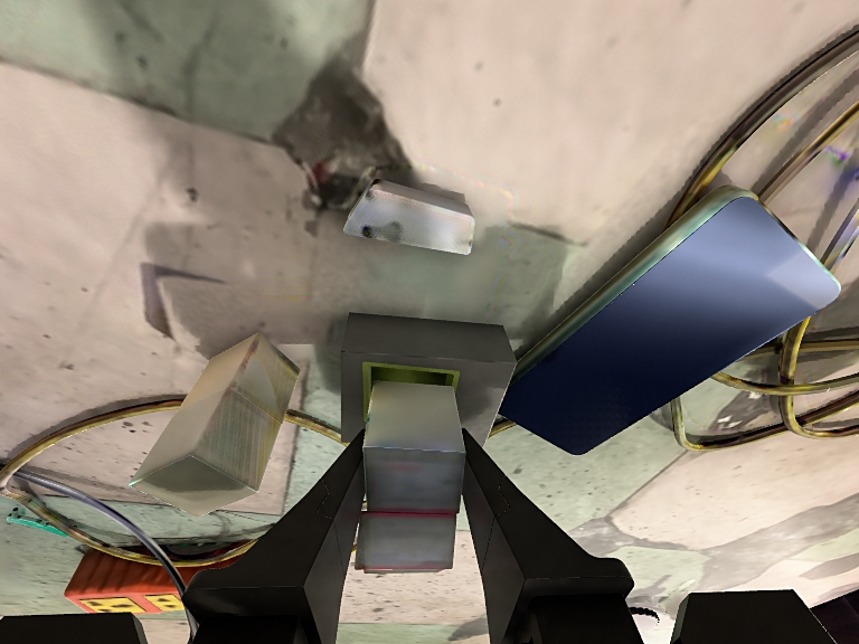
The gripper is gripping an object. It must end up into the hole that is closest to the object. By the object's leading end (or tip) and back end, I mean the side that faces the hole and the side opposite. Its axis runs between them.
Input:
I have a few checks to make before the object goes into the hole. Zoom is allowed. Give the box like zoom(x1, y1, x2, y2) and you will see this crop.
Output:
zoom(330, 300, 590, 560)
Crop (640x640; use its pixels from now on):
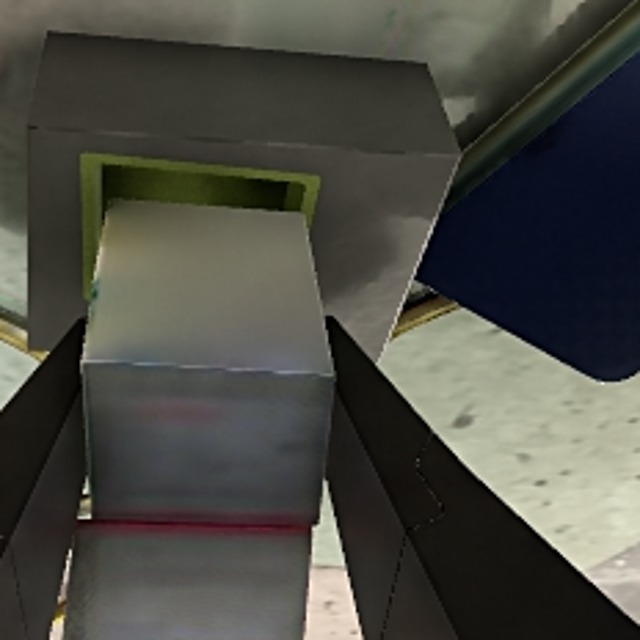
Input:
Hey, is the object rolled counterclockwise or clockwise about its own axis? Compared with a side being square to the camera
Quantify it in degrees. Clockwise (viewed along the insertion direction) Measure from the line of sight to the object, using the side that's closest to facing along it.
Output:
clockwise, 3°
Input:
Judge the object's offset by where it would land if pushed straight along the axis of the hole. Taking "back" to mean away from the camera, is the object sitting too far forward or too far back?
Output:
too far forward
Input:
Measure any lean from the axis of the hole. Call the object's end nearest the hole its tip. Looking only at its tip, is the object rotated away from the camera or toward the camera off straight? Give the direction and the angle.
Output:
Away from the camera, 12°
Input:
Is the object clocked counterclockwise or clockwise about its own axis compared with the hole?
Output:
counterclockwise
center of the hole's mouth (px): (195, 237)
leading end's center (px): (205, 274)
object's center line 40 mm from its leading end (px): (205, 438)
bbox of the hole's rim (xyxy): [87, 163, 313, 301]
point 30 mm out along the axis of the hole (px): (197, 362)
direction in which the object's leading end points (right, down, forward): [-0.04, -0.41, 0.91]
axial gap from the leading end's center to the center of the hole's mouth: 11.4 mm
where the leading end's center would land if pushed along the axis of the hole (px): (204, 230)
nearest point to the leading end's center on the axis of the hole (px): (196, 280)
